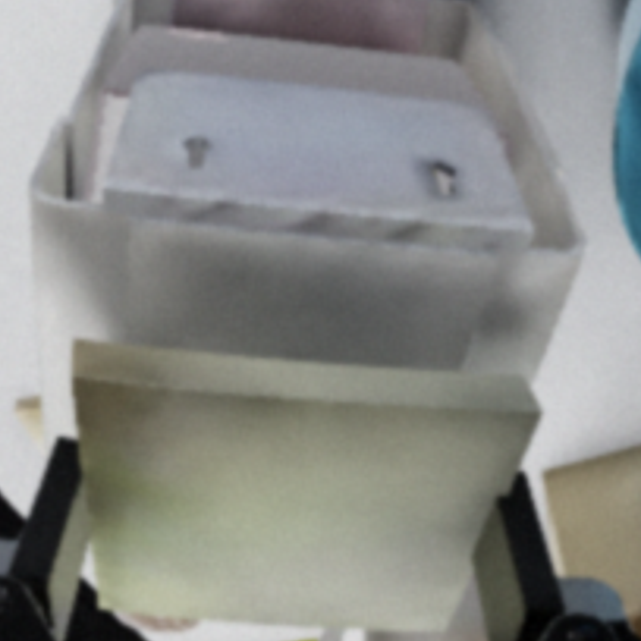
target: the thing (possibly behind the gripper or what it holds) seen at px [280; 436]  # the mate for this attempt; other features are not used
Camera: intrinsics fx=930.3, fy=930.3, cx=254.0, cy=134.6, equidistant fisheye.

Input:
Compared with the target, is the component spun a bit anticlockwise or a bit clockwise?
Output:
anticlockwise
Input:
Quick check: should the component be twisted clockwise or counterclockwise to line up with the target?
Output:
clockwise
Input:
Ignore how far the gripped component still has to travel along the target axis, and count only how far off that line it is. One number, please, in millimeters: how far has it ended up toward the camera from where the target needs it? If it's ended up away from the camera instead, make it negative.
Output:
+13.0 mm
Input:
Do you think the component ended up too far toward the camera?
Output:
Yes
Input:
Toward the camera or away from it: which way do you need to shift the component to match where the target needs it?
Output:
Away
